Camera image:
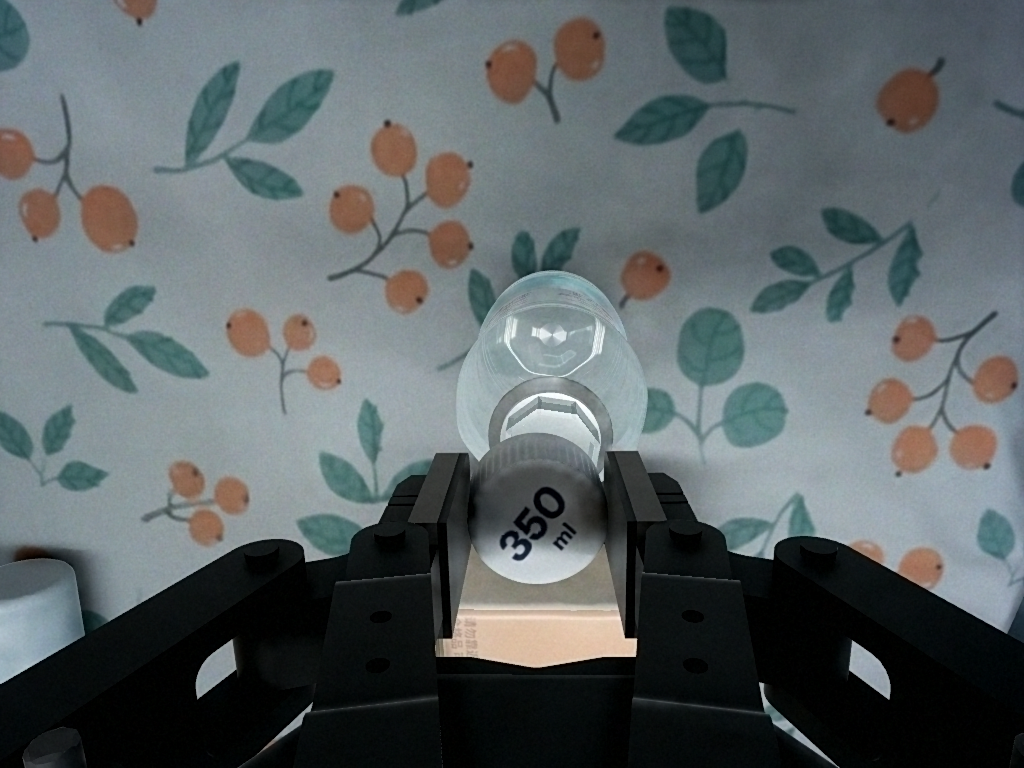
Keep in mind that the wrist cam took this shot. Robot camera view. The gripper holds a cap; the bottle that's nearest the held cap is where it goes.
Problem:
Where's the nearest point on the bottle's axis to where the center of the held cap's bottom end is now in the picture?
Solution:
(549, 476)
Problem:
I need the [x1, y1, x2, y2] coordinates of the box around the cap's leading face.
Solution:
[469, 432, 600, 550]
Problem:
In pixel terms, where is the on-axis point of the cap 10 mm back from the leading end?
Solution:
(537, 515)
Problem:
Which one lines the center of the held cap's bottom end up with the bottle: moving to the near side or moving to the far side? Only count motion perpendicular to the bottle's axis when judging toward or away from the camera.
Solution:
near side
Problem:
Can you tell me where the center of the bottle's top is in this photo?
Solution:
(550, 456)
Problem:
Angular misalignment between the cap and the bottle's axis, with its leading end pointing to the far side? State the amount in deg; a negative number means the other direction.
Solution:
-4
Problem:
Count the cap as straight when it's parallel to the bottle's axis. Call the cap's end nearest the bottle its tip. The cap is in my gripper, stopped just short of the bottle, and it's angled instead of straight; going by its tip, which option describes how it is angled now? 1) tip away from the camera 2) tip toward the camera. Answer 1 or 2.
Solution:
2
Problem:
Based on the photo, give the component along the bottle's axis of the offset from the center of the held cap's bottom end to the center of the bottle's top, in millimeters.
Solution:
13.1 mm
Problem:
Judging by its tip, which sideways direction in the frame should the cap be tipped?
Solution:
Right
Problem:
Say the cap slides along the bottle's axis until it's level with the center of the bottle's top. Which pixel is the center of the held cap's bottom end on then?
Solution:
(536, 471)
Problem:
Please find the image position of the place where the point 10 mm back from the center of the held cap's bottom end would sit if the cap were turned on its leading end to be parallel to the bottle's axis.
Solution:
(533, 511)
